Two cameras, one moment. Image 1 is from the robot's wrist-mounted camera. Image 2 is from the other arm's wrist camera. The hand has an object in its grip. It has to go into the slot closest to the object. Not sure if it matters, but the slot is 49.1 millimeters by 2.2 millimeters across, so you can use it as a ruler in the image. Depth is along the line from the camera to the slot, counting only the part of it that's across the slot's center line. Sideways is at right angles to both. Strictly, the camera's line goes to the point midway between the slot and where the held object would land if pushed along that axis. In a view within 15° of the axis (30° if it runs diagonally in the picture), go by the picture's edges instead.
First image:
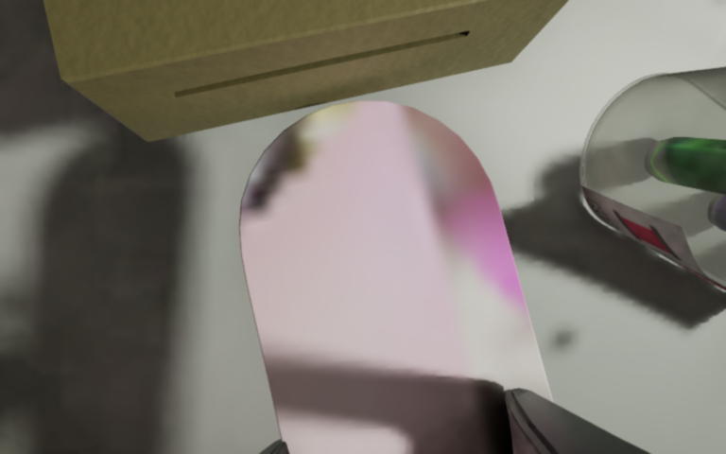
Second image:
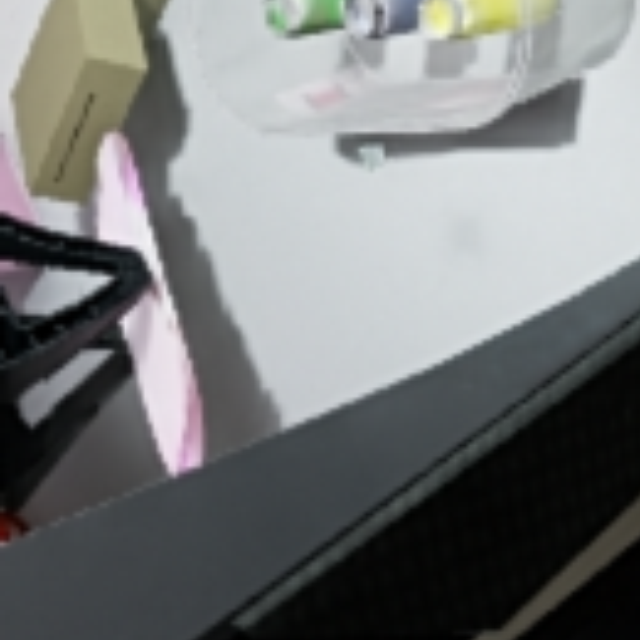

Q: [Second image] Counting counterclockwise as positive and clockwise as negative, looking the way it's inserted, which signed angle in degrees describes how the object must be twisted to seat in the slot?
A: -4.8°

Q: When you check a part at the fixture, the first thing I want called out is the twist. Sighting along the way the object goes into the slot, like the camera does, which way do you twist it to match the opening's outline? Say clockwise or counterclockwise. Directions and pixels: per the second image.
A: clockwise

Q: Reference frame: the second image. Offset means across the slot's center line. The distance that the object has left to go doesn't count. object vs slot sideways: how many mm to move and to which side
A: 10.5 mm, left

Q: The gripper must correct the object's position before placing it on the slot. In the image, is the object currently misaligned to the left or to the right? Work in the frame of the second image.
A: To the right

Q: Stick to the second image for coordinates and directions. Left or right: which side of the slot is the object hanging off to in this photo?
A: right

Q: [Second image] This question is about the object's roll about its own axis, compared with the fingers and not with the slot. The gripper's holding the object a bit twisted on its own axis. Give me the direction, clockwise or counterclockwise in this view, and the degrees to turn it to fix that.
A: Counterclockwise, 8.7°

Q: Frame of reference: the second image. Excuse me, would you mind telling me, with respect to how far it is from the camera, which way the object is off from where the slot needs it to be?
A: Too far from the camera

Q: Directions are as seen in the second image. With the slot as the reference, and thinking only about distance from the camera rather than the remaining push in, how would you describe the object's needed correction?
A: Closer to the camera
